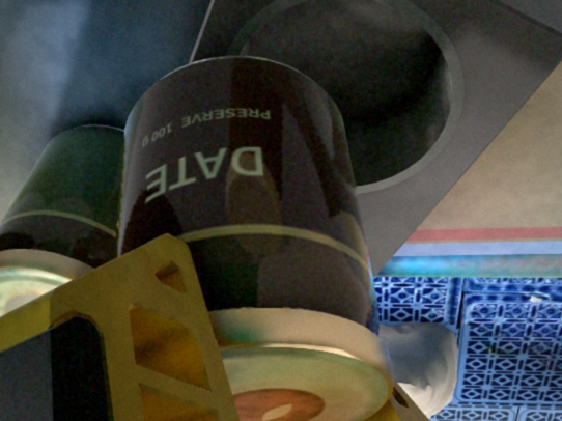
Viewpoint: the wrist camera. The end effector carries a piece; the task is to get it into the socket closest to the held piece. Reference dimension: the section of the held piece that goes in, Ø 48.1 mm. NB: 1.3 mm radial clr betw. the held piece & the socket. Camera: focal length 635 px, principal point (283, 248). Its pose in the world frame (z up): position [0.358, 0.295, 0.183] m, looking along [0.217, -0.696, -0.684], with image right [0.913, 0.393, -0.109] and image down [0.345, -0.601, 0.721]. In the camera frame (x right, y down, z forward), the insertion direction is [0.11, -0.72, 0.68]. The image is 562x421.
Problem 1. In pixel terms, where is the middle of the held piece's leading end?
(235, 134)
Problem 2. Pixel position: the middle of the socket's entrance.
(339, 103)
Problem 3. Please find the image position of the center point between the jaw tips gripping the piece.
(255, 305)
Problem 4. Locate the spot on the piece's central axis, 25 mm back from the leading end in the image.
(240, 224)
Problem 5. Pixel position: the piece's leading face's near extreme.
(246, 51)
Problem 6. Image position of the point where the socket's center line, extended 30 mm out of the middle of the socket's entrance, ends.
(331, 188)
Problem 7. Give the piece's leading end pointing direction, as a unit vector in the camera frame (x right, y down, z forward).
[-0.08, -0.82, 0.56]
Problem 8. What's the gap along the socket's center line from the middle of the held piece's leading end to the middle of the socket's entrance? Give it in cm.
1.2 cm
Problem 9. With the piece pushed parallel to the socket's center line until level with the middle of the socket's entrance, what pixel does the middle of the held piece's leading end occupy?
(243, 104)
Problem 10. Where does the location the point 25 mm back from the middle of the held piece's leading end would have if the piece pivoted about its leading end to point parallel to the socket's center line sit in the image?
(215, 210)
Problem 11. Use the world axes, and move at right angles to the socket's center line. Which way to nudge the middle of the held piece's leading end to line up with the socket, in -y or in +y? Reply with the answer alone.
+y
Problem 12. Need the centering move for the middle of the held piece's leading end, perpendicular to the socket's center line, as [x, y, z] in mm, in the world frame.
[19.9, 10.6, 0.0]
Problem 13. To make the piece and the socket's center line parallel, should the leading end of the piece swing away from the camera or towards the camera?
away
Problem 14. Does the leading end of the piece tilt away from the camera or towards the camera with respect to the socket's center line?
towards
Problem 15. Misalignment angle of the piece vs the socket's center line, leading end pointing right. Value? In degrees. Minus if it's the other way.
-12
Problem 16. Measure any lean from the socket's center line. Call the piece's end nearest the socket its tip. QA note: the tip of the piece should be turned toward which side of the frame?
Right
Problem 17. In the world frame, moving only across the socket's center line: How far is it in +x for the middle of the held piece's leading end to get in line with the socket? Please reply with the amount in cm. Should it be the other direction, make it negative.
2.0
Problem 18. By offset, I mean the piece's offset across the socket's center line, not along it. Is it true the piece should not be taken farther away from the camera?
Yes
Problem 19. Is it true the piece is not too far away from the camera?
No
